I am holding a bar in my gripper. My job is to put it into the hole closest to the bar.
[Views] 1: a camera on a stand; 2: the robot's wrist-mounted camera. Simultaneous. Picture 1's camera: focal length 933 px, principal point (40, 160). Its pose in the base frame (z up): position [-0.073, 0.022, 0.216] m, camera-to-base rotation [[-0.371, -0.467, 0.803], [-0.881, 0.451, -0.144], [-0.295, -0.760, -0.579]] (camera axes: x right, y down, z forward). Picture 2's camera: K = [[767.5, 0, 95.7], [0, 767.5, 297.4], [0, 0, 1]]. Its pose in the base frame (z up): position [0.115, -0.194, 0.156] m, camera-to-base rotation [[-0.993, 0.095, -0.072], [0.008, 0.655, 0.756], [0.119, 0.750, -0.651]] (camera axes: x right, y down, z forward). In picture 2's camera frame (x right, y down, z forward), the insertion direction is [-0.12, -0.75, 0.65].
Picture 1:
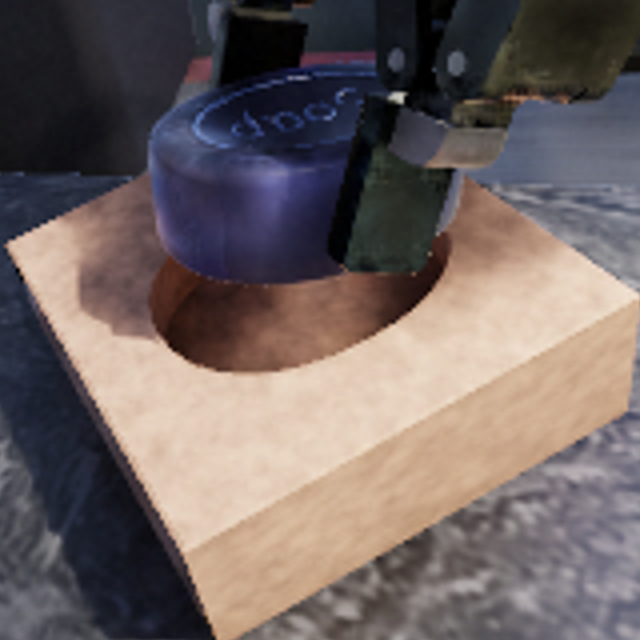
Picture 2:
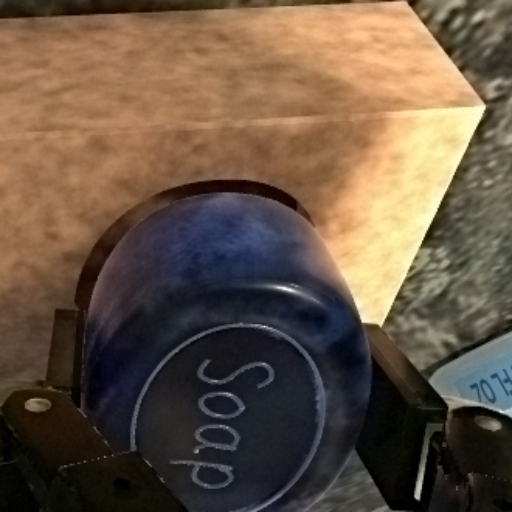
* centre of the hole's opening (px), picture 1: (295, 267)
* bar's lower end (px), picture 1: (306, 217)
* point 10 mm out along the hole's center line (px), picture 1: (289, 238)
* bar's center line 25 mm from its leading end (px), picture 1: (304, 124)
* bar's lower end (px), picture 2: (208, 335)
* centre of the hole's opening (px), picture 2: (194, 304)
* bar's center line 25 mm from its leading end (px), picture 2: (223, 417)
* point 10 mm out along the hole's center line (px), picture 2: (203, 338)
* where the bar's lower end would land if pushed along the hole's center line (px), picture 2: (196, 289)
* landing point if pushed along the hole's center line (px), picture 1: (313, 256)
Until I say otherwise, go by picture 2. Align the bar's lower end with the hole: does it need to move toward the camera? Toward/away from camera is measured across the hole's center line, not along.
no
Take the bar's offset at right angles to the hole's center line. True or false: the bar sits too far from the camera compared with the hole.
False
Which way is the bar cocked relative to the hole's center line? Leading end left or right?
right
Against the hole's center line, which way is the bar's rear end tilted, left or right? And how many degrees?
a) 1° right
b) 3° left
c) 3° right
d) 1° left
b
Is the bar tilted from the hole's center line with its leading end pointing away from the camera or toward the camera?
away
